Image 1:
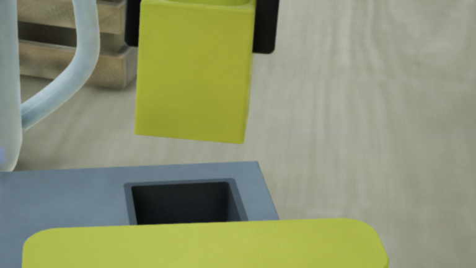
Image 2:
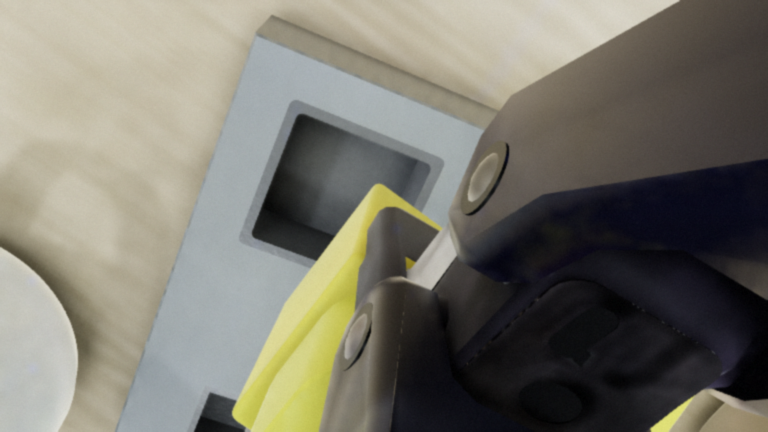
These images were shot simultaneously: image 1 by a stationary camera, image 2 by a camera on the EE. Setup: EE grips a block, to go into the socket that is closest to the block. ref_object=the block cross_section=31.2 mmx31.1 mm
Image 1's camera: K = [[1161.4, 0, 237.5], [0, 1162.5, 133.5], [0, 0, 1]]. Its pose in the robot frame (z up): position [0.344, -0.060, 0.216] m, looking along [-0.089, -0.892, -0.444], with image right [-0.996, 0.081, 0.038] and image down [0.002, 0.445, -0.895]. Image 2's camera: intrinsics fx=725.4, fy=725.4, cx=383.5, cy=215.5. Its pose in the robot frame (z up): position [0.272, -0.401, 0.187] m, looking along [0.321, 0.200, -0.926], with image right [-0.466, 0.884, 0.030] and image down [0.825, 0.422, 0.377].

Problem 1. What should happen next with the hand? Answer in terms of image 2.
Swing the block's back end 5° right and 6° away from the camera, pivoting on its leading end. Roll it 13° counterclockwise, as seen from its back end. Move the block 11.3 mm left and 4.8 mm toward the camera. Then slide it straight in.
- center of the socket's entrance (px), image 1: x=186, y=208
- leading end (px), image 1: x=193, y=122
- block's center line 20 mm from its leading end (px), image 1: x=198, y=56
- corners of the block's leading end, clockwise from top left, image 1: x=147, y=102, x=248, y=111, x=243, y=144, x=133, y=134
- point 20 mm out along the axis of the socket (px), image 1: x=187, y=152
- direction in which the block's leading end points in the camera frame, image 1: [-0.08, 0.95, 0.32]
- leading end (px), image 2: x=396, y=293
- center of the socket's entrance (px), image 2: x=340, y=201
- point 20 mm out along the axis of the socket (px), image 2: x=337, y=236
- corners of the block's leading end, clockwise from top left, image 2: x=377, y=180, x=514, y=280, x=412, y=398, x=281, y=307
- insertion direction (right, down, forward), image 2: [-0.03, -0.38, 0.93]
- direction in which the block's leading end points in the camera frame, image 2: [0.06, -0.28, 0.96]
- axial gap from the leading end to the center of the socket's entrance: 36.1 mm
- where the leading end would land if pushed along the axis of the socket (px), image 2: x=389, y=220
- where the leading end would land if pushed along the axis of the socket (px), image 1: x=191, y=228
